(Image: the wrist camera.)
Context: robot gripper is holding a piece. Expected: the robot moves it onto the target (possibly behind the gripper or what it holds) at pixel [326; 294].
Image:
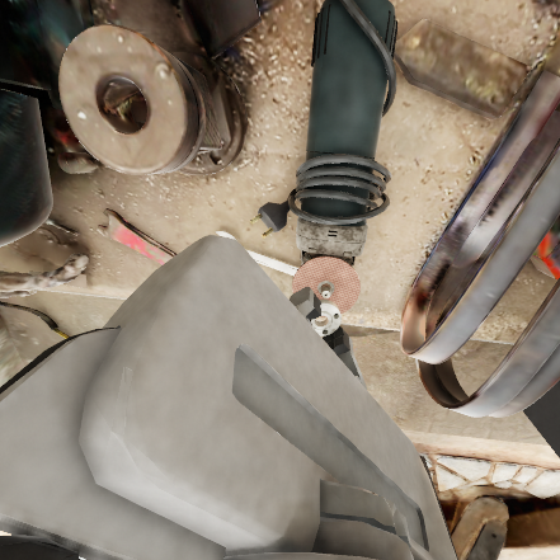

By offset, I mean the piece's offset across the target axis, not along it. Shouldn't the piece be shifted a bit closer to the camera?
No

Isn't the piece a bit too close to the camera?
Yes

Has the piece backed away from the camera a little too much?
No

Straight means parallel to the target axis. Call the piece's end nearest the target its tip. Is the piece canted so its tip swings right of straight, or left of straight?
Left

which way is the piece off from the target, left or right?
left

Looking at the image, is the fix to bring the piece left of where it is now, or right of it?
The fix is to bring it right.

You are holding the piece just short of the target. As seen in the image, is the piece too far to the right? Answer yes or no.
No
